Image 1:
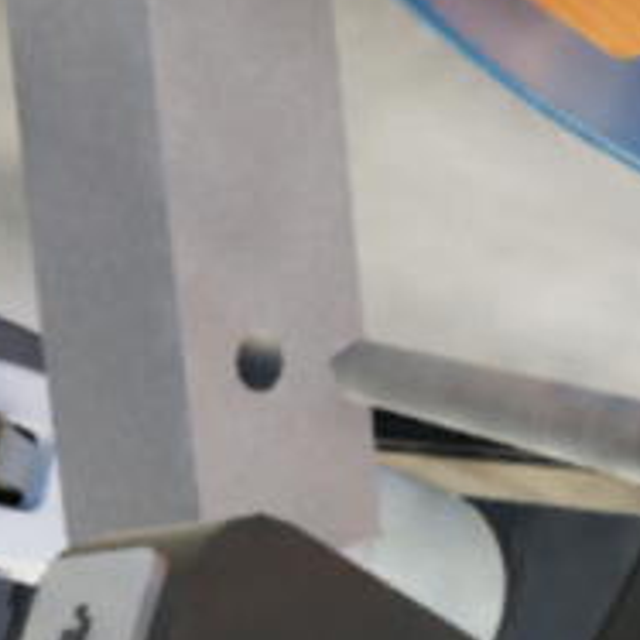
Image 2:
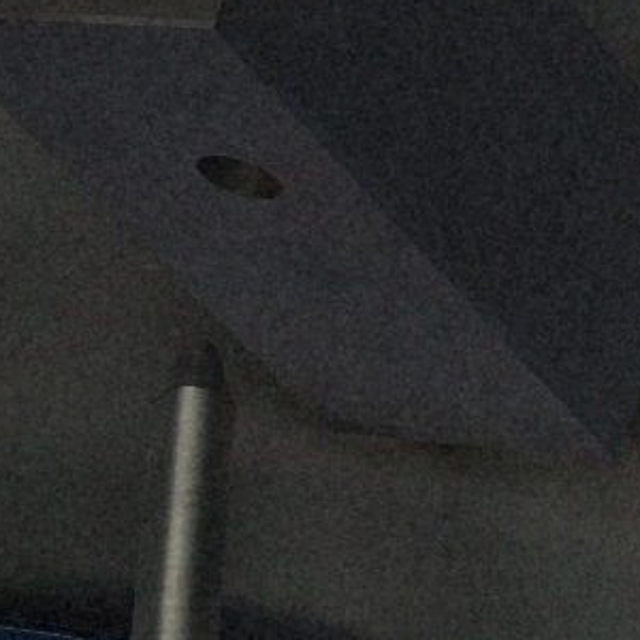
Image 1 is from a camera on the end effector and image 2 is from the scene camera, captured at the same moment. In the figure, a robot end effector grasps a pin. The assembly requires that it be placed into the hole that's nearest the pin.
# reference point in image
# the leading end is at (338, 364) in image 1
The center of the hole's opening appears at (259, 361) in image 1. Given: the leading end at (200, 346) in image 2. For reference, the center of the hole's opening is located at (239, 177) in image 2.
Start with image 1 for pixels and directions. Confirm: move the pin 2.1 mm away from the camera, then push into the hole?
No. Tilt the pin's tail end 6° up in the image and 16° away from the camera, pivoting on its leading end. Then make that move, and slide it straight in.
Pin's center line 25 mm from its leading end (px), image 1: (421, 385)
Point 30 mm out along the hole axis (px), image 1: (394, 365)
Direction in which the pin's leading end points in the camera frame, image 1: [-0.43, -0.21, 0.88]
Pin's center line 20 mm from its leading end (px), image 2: (185, 508)
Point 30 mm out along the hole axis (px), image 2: (154, 424)
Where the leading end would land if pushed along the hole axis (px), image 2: (257, 179)
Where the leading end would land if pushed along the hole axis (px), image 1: (249, 362)
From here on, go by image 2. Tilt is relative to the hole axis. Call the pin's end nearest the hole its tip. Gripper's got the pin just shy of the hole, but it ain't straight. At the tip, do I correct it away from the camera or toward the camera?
Toward
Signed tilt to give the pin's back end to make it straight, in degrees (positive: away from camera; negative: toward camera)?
+12°
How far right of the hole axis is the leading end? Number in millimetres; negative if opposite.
1.9
